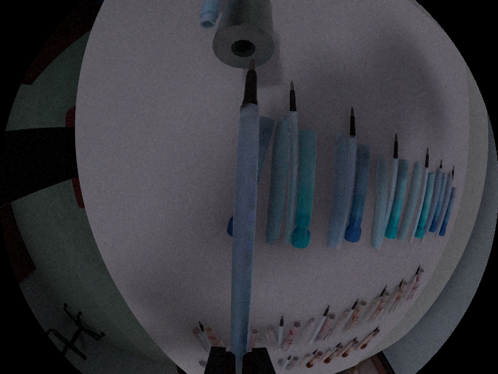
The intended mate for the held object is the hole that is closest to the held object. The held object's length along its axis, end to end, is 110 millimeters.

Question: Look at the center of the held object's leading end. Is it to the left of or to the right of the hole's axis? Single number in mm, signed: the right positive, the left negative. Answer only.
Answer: +3.6
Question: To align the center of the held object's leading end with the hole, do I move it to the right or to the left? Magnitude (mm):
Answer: 3.6 mm left
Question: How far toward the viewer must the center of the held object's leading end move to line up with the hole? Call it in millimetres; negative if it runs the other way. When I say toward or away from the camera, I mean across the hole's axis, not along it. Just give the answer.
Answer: -2.2
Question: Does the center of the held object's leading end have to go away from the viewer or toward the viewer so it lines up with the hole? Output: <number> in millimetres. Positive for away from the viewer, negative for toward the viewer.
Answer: +2.2
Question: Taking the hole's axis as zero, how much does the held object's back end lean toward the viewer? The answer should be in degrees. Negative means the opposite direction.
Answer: -1
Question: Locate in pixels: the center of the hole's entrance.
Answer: (243, 48)
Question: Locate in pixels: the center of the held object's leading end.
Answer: (252, 58)
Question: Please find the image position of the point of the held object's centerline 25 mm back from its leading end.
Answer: (249, 120)
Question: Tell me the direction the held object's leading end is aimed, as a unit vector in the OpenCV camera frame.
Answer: [0.05, -0.99, 0.10]
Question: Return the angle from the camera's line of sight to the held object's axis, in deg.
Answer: 42
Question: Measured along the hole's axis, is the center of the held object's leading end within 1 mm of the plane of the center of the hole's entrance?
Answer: No
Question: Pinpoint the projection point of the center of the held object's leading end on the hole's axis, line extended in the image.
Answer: (241, 62)
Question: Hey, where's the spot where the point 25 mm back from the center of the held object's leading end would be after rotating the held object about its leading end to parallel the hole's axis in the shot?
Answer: (248, 120)
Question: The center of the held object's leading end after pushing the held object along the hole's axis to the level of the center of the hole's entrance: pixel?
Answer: (253, 45)
